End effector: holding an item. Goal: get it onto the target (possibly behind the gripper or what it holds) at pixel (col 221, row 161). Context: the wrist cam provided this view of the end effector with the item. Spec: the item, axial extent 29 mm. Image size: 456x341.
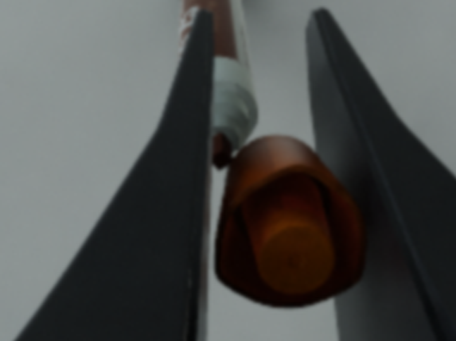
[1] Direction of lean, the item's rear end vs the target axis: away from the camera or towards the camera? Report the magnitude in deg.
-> towards, 14°
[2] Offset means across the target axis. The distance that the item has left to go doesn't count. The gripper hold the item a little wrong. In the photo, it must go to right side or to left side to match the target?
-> Left side
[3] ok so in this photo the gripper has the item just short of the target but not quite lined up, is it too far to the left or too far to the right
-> too far to the right
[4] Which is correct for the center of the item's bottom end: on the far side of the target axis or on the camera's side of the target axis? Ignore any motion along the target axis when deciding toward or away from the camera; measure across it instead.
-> camera's side
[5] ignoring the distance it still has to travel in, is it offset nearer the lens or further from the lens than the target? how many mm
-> nearer the lens, 10 mm
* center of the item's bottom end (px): x=275, y=181
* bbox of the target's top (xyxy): [207, 149, 234, 172]
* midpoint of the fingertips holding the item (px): x=256, y=19
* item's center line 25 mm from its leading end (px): x=292, y=248
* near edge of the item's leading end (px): x=269, y=134
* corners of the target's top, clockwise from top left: x=207, y=160, x=222, y=149, x=234, y=161, x=219, y=172
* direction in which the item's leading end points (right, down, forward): [-0.09, -0.08, 0.99]
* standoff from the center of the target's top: 24 mm
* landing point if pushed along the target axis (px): x=261, y=110
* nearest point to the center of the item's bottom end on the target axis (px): x=226, y=238
